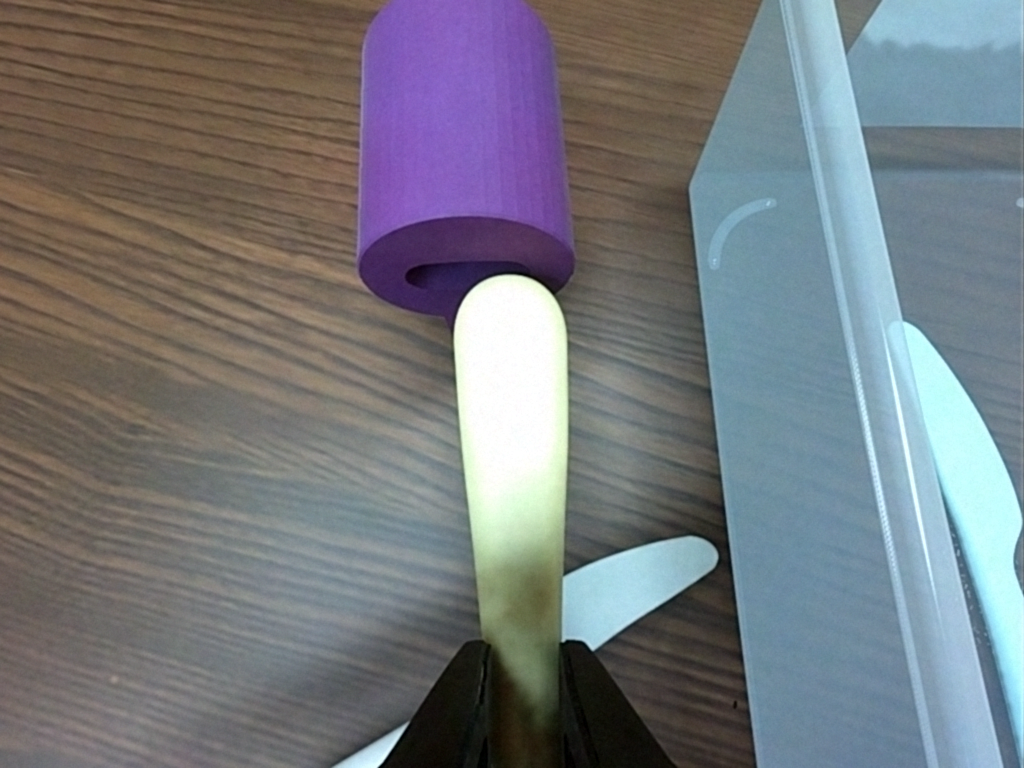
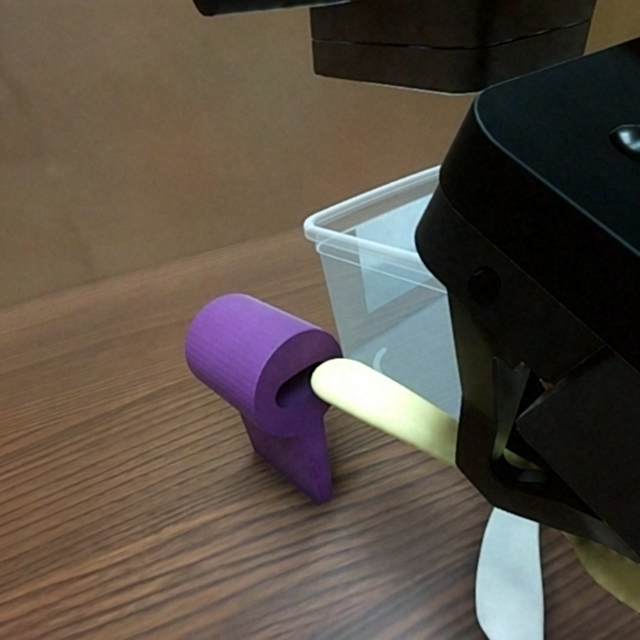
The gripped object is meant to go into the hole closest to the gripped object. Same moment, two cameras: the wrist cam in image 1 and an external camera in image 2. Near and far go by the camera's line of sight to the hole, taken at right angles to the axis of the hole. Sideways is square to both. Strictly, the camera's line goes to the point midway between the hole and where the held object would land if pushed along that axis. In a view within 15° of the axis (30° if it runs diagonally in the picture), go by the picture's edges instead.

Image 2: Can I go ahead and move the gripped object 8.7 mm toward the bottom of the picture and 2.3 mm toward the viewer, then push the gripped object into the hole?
Yes. It's already straight, so go ahead.
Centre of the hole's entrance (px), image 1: [468, 276]
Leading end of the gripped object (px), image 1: [507, 277]
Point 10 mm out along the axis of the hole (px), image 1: [469, 319]
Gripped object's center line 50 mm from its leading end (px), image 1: [519, 526]
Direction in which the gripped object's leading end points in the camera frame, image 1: [-0.05, -0.96, 0.29]
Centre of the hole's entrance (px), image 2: [302, 384]
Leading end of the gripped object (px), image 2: [321, 369]
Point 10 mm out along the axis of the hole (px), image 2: [319, 394]
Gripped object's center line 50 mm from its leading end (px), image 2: [424, 425]
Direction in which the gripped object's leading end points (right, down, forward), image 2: [-0.65, -0.28, 0.71]
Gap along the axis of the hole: 2.5 mm
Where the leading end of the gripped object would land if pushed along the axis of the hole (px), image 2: [316, 367]
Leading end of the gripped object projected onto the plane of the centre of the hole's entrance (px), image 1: [506, 266]
